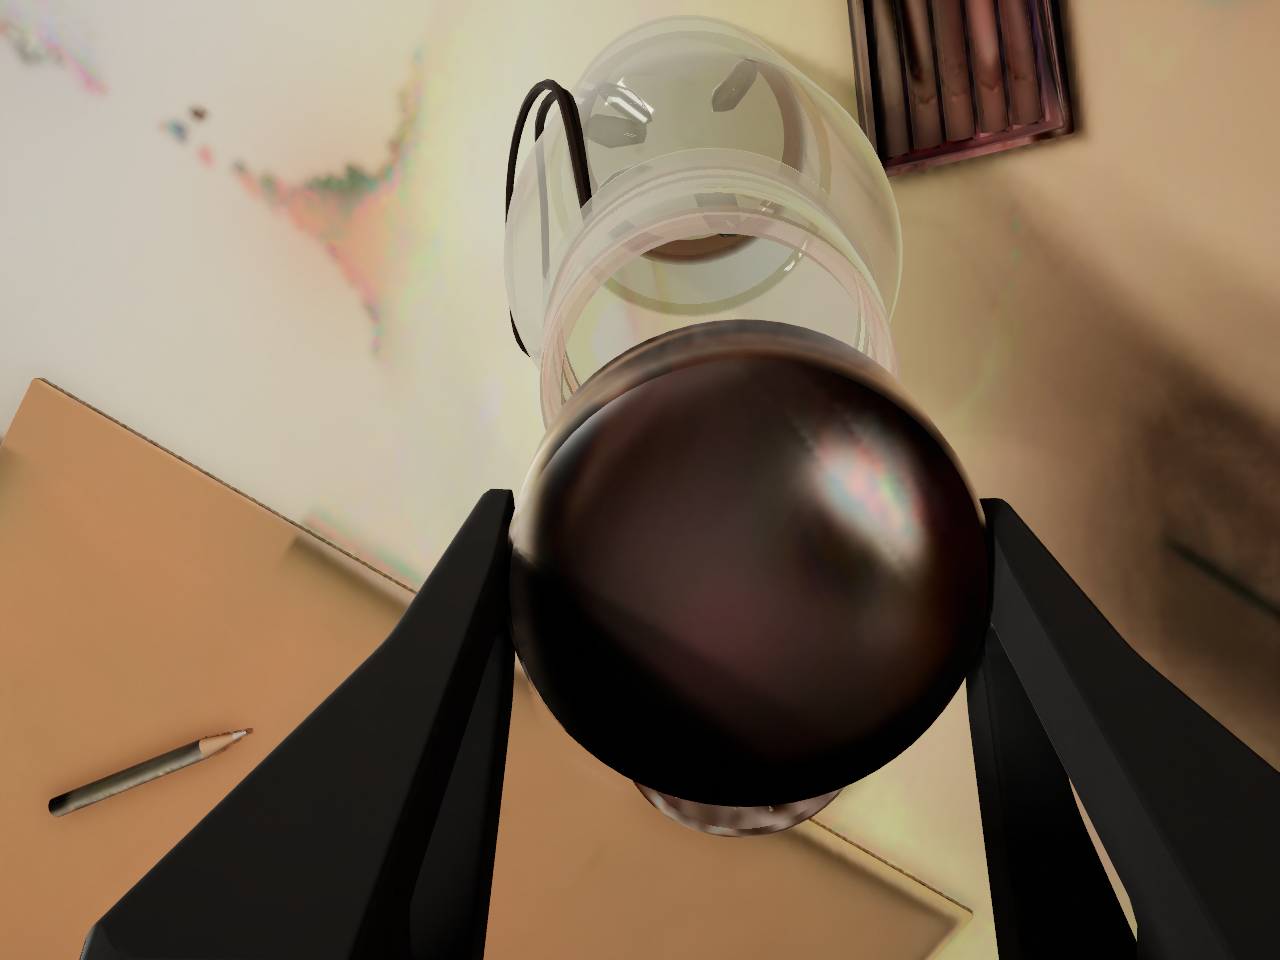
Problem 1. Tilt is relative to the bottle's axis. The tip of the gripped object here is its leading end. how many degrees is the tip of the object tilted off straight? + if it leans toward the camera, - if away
-4°
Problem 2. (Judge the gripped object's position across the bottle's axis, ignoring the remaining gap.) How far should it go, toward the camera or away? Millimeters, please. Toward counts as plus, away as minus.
+14.2 mm
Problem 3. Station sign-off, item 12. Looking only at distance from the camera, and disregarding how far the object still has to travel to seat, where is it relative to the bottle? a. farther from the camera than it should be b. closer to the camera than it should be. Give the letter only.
a
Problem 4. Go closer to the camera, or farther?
Closer.
